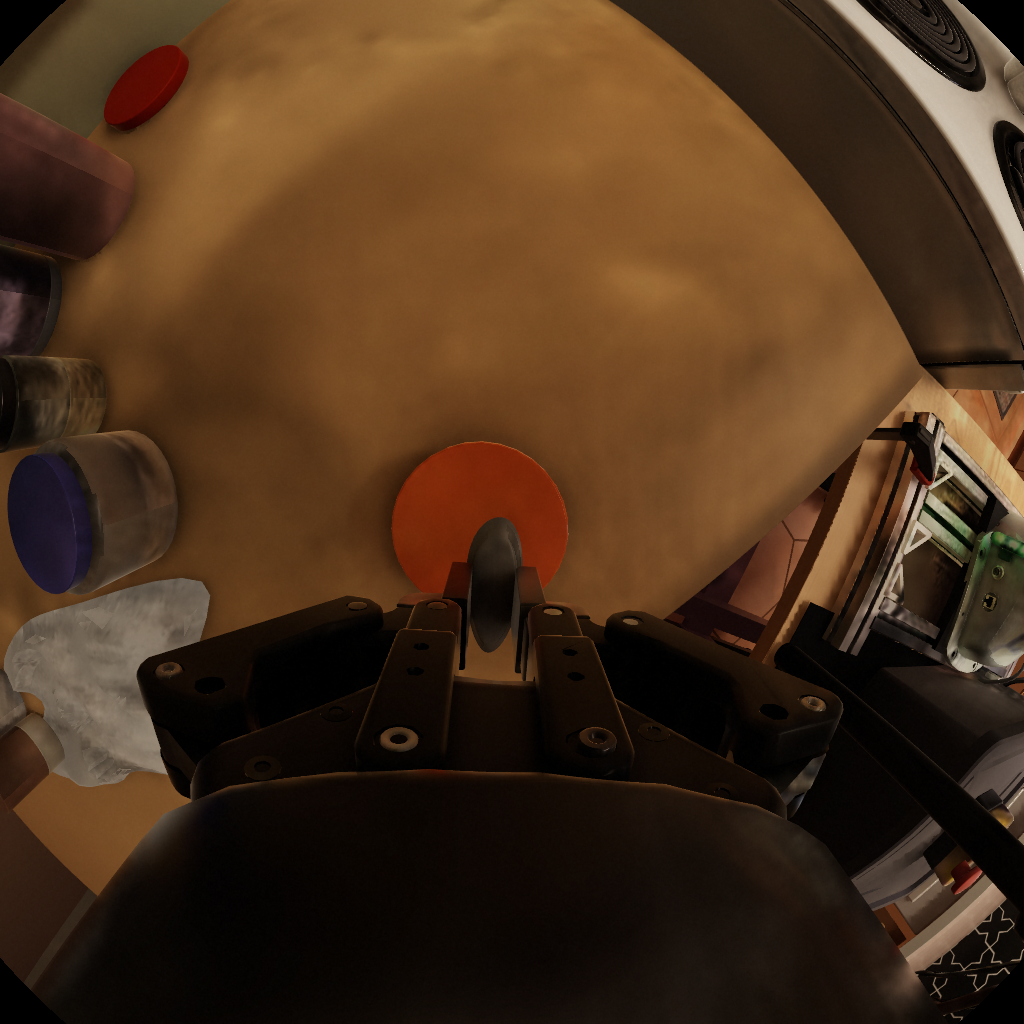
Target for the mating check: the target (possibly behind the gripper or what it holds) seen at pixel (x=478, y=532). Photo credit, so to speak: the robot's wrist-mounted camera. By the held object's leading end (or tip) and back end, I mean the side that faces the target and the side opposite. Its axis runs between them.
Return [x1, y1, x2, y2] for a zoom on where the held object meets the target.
[290, 310, 710, 730]
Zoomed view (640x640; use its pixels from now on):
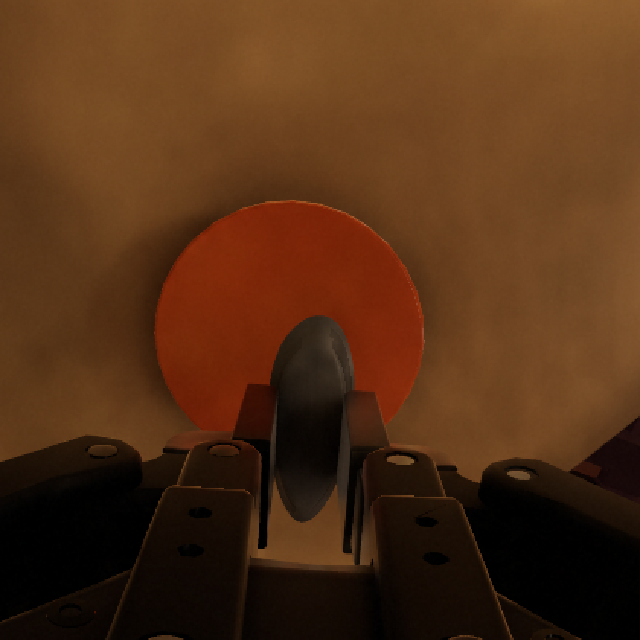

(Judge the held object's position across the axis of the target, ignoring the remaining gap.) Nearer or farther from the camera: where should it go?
nearer

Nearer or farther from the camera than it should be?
farther

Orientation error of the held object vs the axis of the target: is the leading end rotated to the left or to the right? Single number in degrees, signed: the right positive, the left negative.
-1
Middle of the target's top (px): [287, 339]
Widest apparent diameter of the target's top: 271 px
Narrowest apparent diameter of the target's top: 261 px
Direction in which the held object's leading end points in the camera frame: [-0.02, -0.22, 0.97]
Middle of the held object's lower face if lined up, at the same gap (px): [276, 392]
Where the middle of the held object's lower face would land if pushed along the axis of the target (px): [313, 365]
